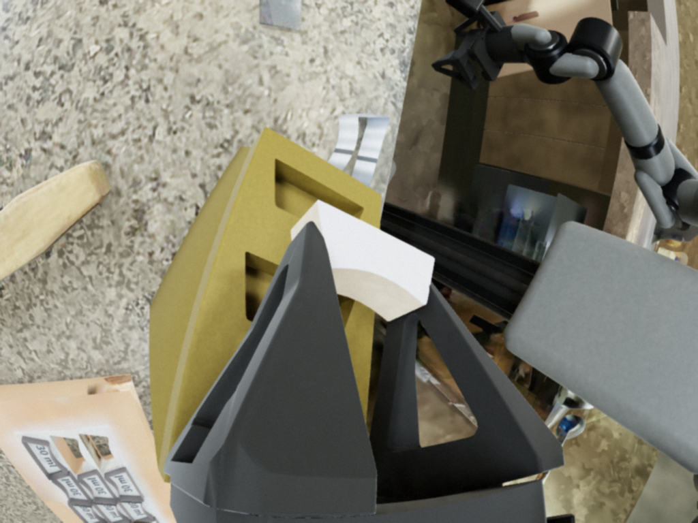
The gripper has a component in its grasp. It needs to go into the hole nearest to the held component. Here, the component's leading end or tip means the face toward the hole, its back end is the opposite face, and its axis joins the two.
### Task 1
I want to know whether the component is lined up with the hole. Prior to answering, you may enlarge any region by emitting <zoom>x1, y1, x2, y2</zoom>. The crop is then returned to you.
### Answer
<zoom>200, 170, 450, 420</zoom>
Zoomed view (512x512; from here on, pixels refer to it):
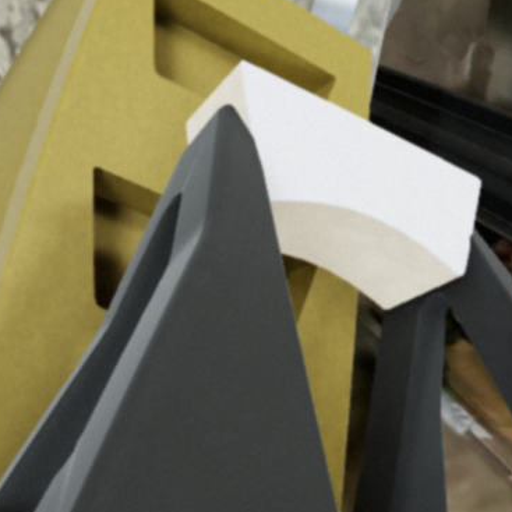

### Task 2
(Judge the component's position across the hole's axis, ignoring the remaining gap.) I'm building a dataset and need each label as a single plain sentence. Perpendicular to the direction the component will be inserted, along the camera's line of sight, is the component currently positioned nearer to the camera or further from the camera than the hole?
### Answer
It is positioned further from the camera.

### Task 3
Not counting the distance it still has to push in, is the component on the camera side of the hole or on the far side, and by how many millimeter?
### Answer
On the far side, 6 mm.

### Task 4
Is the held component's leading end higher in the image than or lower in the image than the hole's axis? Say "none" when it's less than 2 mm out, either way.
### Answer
none

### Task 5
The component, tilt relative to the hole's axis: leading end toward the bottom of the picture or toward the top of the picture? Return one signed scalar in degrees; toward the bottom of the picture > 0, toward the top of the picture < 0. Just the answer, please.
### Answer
+5

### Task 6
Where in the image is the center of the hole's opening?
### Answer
(204, 275)

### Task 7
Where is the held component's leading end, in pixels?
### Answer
(305, 226)

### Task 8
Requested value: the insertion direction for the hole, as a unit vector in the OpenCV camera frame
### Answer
[-0.61, 0.34, 0.71]

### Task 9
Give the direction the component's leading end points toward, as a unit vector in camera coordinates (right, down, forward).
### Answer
[-0.56, 0.42, 0.71]

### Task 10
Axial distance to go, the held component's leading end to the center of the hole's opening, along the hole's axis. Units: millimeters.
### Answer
25 mm

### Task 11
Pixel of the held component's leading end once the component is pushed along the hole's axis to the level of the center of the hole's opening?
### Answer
(228, 264)

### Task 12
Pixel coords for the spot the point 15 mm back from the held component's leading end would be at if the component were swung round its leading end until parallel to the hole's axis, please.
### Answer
(366, 195)
